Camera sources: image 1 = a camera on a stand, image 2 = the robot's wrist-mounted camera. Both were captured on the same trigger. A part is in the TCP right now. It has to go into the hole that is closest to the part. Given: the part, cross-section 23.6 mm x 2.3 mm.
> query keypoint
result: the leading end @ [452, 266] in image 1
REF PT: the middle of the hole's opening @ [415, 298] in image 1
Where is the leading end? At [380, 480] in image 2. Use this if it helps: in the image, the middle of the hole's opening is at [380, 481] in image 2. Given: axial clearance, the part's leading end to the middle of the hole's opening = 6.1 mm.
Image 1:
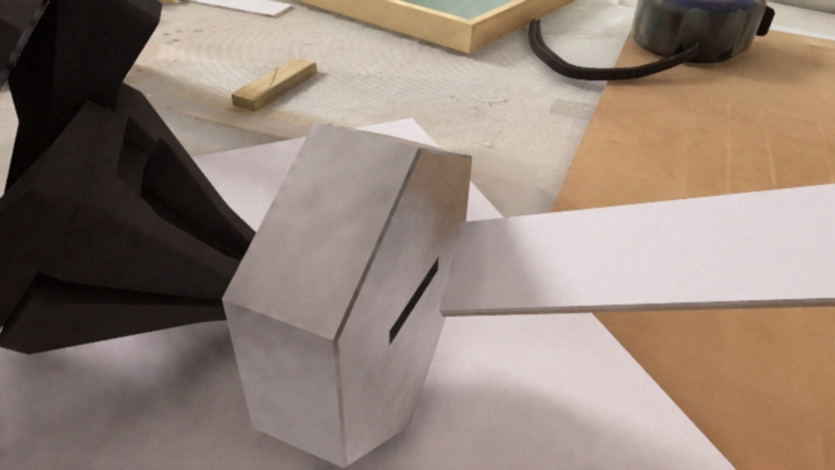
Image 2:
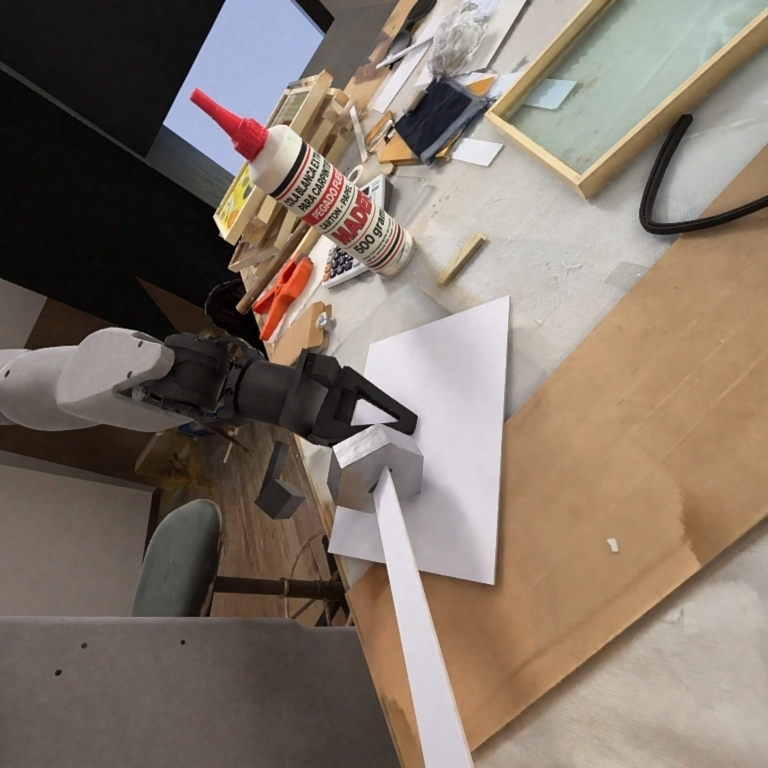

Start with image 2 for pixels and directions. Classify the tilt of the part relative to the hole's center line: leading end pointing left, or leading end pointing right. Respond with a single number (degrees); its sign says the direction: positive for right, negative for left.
7
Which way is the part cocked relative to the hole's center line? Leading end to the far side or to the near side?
far side
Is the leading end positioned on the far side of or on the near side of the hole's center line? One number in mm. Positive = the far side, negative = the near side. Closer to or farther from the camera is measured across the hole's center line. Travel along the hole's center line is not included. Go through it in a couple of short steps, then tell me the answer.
Image 2: leading end at [380, 480], hole at [380, 481]
Image 1: leading end at [452, 266], hole at [415, 298]
Let g be the gap along the axis, d the offset away from image 2's camera, and s the offset to the right in image 2
s ≈ 0.6 mm
In image 2 it looks -0.4 mm out along the axis: 0.8 g + 0.6 d = -0.4
In image 1 it looks -8.7 mm across the axis (down is positive): 0.97 d - 0.25 s = -8.7
Solving: g = 6.1 mm, d = -8.8 mm
Answer: -8.8
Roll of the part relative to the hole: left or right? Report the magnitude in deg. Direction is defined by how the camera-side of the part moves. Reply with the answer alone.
left, 15°
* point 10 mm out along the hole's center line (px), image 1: [458, 312]
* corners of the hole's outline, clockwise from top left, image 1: [438, 256], [437, 270], [389, 345], [389, 331]
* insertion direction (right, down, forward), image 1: [-0.91, -0.27, 0.30]
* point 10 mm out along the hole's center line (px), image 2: [385, 491]
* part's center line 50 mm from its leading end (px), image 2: [391, 525]
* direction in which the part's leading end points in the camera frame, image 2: [-0.14, -0.32, 0.94]
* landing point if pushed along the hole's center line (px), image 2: [377, 473]
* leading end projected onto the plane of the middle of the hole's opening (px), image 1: [426, 258]
